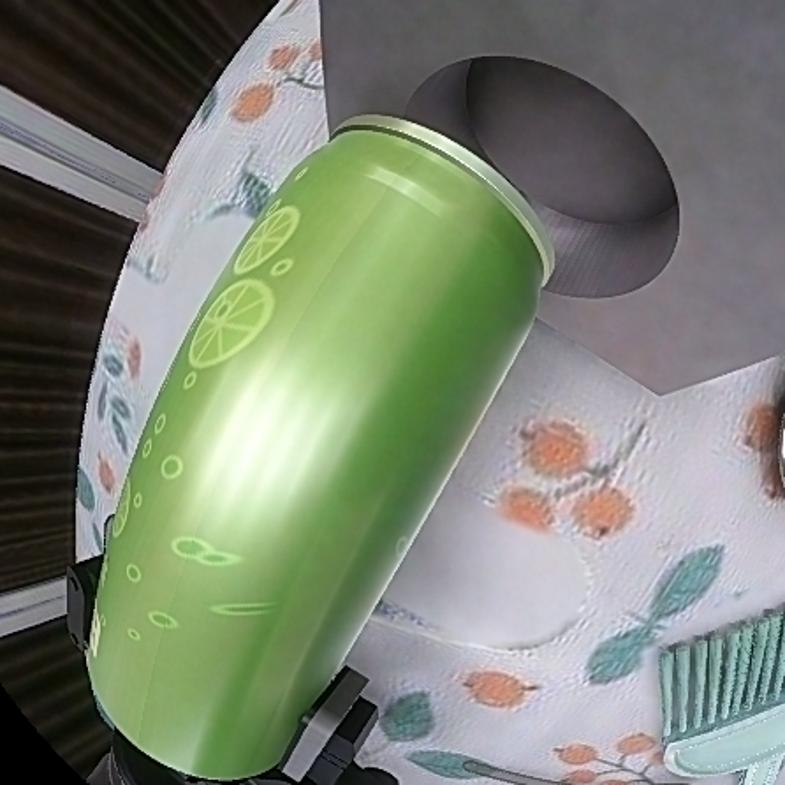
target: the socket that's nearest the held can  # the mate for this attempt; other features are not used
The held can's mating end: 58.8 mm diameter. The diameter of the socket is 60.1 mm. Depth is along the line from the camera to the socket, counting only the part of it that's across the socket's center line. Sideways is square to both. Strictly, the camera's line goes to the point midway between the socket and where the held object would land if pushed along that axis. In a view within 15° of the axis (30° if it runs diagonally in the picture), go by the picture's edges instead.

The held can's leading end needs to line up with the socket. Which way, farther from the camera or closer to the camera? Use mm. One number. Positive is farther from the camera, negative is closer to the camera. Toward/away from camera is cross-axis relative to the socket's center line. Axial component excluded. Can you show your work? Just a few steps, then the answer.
Leading end at (437, 210), socket at (526, 198)
Gap along the axis ≈ 6.1 mm
Pushed straight in, it lands at (452, 192)
Its miss has a component of 40.2 px farther from the camera
Scale that way ≈ 2.93 px/mm
Offset = 40.2 / 2.93 = 13.7 mm
So: -13.7
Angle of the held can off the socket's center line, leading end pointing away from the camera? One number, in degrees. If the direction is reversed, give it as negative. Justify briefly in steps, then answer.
If it were straight, the held can would be seen about 58° from end-on
It's seen about 68° from end-on
Its tail end leans 68 - 58 = 10° farther from the camera, so its leading end points closer to the camera
So: -10
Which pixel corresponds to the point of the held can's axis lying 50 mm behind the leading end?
(308, 415)
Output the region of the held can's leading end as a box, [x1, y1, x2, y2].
[334, 114, 555, 284]
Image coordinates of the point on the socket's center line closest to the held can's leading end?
(512, 218)
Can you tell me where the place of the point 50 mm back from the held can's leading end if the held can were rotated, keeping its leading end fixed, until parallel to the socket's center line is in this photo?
(291, 410)
